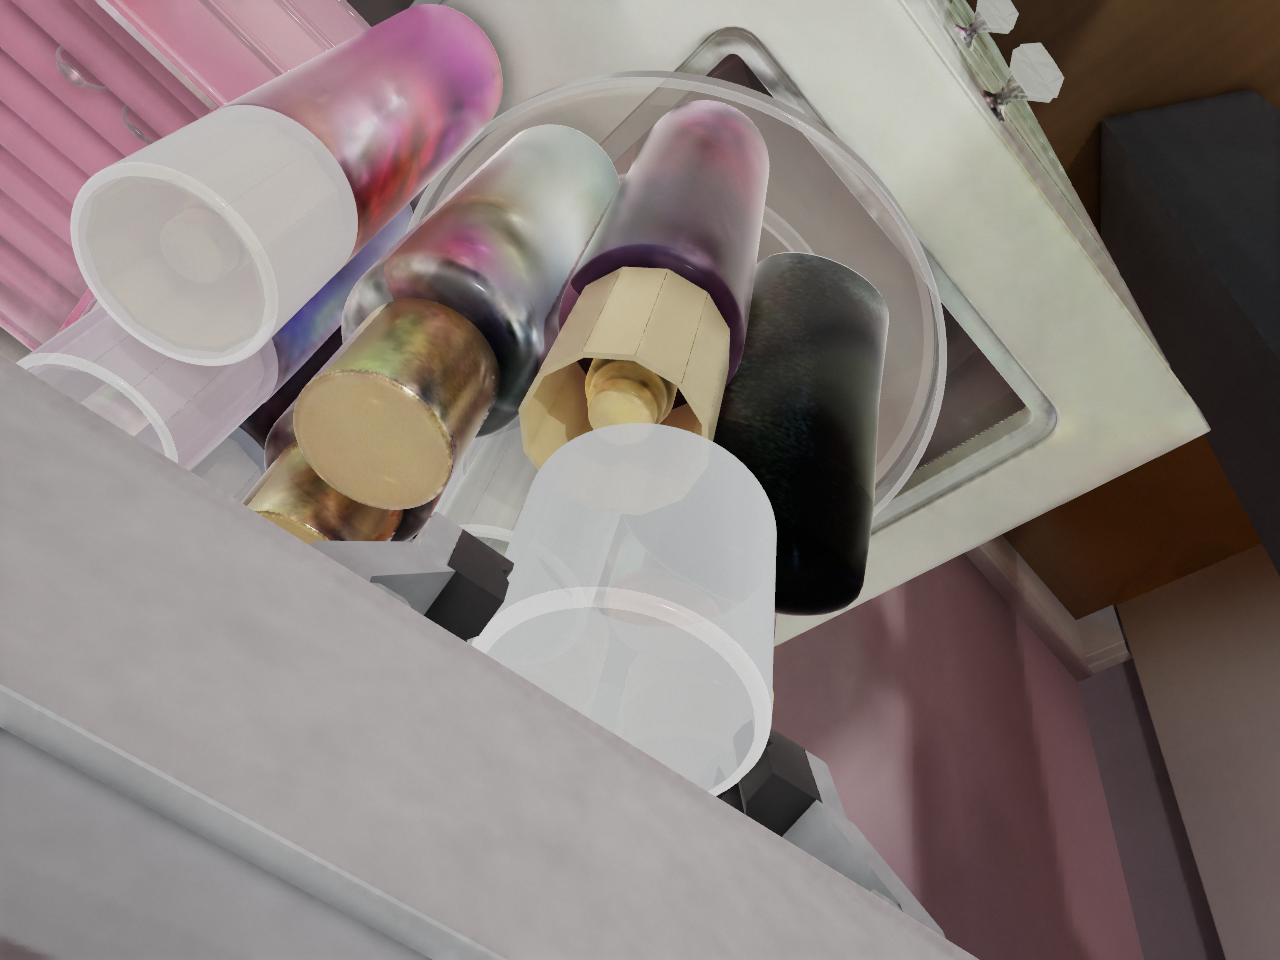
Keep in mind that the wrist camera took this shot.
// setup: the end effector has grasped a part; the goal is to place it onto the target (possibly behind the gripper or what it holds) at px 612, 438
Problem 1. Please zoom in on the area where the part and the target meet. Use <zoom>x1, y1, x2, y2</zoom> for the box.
<zoom>440, 320, 980, 860</zoom>
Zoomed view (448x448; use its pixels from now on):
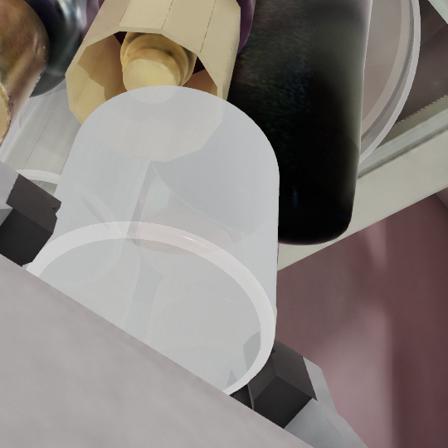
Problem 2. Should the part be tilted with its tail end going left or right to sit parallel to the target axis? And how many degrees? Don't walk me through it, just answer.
Left, 2°
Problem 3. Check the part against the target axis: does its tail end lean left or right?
Right
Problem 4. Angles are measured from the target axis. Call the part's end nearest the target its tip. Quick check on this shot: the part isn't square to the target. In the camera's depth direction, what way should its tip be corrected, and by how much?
Toward the camera, 3°
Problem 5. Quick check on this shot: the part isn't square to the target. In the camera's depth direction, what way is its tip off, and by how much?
Away from the camera, 3°
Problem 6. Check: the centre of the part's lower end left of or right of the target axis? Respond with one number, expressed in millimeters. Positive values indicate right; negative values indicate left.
+13.0
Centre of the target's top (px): [143, 97]
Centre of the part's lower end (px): [173, 175]
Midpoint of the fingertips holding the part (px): [140, 289]
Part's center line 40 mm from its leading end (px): [146, 301]
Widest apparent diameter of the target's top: 160 px
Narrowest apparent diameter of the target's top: 130 px
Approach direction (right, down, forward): [0.18, -0.59, 0.79]
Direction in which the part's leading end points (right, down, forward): [0.14, -0.56, 0.82]
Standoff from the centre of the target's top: 29.1 mm
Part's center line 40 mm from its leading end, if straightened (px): [137, 306]
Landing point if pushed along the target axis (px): [192, 105]
